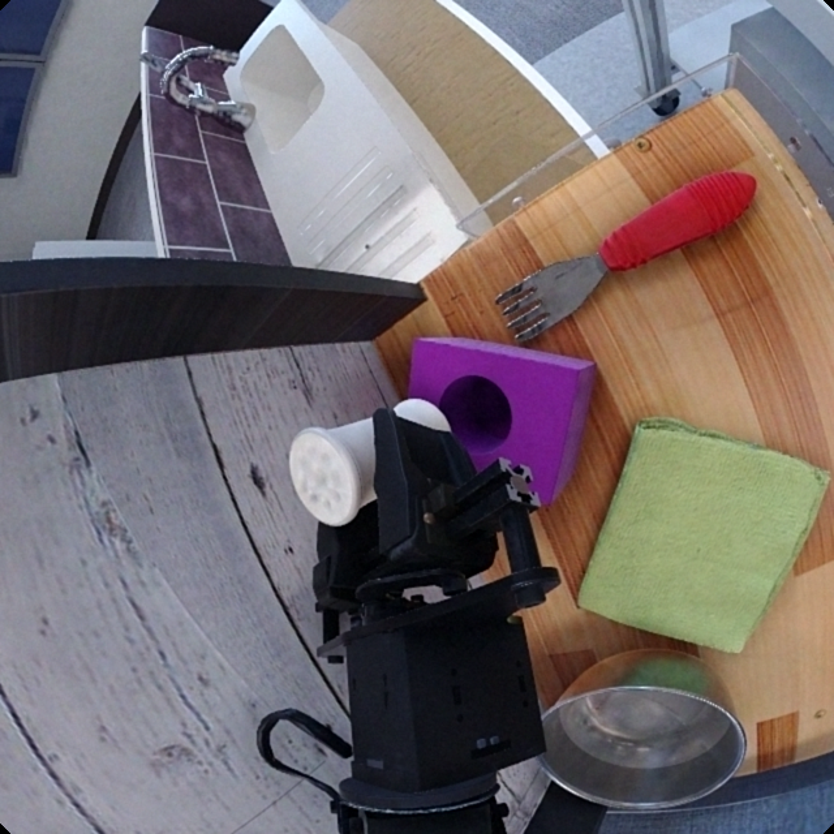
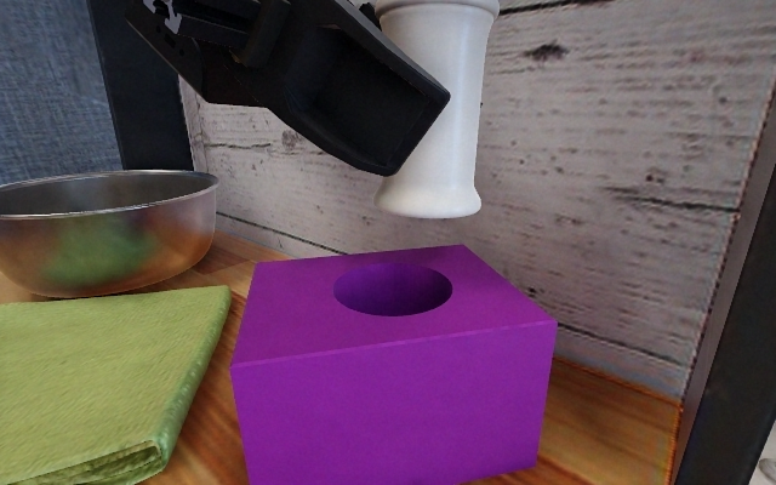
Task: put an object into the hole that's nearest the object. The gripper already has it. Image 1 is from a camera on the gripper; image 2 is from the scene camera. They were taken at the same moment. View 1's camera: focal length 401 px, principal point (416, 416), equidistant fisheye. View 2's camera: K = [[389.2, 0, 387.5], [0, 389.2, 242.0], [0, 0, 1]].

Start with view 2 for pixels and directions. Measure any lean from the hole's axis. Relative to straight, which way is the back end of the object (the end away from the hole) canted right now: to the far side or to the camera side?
Far side

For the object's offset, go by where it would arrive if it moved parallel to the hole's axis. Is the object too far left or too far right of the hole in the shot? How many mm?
Right, 9.1 mm

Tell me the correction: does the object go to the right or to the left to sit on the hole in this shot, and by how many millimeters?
To the left, 9.1 millimeters

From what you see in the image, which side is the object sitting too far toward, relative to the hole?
The right

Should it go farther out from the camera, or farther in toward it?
Farther in toward the camera, 10.7 mm.

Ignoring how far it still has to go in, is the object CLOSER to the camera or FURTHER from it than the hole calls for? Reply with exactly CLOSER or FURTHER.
FURTHER

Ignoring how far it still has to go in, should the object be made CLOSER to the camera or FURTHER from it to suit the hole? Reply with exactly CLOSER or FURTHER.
CLOSER

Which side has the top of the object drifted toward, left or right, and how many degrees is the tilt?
Right, 2°

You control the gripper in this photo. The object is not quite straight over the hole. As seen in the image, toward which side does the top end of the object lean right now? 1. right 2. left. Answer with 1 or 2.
1

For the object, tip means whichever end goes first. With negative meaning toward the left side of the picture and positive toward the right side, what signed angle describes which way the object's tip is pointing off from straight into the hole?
-2°
